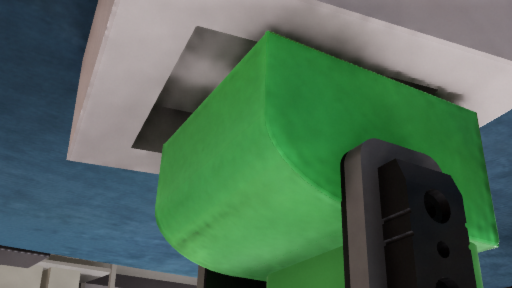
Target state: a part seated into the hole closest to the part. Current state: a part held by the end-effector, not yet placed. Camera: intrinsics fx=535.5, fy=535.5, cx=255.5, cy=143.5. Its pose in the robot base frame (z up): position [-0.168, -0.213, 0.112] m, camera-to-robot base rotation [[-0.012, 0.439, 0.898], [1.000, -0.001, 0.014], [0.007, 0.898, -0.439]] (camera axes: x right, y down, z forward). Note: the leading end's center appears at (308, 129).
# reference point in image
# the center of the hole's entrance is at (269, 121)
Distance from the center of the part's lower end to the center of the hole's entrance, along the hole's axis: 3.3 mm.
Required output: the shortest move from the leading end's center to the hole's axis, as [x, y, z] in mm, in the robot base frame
[1.6, -10.5, 0.0]
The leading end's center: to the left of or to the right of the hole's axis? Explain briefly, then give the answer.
Leading end at (308, 129), hole at (269, 121)
Gap along the axis ≈ 3.3 mm
Pushed straight in, it lands at (307, 118)
Its miss has a component of 37.5 px to the right
Scale that way ≈ 3.54 px/mm
Offset = 37.5 / 3.54 = 10.6 mm
So: Right
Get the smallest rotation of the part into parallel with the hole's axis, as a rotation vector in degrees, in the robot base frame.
[-2, 1, 0]
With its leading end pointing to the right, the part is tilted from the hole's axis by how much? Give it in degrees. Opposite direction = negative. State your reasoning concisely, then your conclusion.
Leading end at (308, 129)
30 mm back along its center line: (309, 233)
If it were straight, that would be at (313, 233)
The difference has a component of 4.6 px to the left
At about 3.96 px/mm, that's 4.6 / 3.96 = 1.2 mm
Its tail end leans asin(1.2 / 30) = 2° that way, so its leading end points to the right
So: 2
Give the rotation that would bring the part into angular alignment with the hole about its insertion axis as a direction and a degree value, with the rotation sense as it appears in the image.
anticlockwise 5 deg
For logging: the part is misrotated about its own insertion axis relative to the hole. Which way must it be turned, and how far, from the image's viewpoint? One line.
counterclockwise 5 degrees
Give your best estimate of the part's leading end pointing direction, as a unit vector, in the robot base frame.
[0.02, 0.04, -1.00]
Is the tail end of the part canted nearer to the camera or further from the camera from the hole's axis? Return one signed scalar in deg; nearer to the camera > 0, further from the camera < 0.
1
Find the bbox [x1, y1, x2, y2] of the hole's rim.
[130, 25, 439, 178]
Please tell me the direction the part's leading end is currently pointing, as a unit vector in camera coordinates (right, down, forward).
[0.03, -0.89, 0.46]
